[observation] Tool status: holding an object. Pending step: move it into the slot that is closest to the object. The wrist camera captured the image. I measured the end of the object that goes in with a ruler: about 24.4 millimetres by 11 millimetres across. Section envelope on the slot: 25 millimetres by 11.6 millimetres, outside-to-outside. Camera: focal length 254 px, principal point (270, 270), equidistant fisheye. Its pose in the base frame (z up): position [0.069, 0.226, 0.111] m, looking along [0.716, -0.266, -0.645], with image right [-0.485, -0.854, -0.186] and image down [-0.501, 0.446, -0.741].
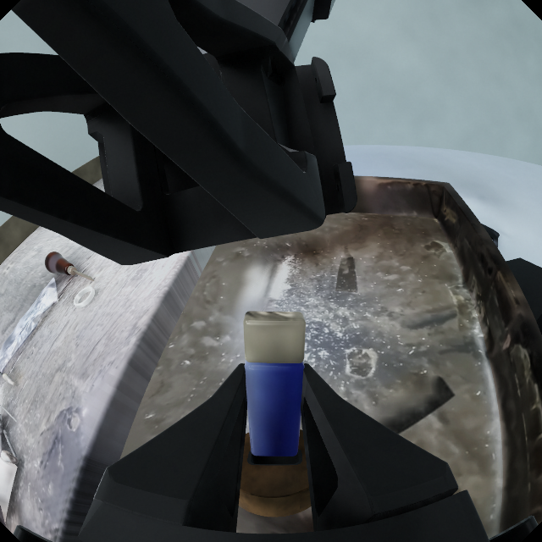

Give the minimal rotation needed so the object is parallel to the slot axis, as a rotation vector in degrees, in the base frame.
[1, 9, 4]
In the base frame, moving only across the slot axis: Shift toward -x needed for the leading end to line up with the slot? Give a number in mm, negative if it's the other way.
2.3
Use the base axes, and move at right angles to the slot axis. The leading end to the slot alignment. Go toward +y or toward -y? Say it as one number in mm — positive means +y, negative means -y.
0.8
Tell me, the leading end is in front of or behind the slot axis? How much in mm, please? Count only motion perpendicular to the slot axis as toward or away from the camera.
3.1 mm behind
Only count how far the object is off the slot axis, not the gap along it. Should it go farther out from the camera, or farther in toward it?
Farther in toward the camera, 3.1 mm.
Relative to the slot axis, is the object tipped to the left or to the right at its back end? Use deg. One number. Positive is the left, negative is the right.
-4
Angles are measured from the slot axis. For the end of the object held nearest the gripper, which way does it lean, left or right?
right
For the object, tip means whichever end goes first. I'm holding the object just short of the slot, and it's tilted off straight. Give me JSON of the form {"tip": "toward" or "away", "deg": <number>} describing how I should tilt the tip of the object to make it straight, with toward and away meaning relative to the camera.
{"tip": "toward", "deg": 9}
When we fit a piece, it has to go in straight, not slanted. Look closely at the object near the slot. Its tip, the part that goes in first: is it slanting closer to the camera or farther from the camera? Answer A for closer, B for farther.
B
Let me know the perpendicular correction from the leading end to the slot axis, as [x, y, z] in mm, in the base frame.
[-2.3, 0.8, 1.8]
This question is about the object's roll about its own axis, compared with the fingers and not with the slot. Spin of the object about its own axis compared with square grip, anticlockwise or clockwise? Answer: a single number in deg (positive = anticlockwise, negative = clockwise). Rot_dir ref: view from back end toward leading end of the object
-2
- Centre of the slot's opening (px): (274, 456)
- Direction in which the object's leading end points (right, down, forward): [-0.01, 0.98, 0.20]
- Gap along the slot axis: 1.9 mm
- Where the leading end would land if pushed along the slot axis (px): (274, 453)
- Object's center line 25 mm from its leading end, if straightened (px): (270, 415)
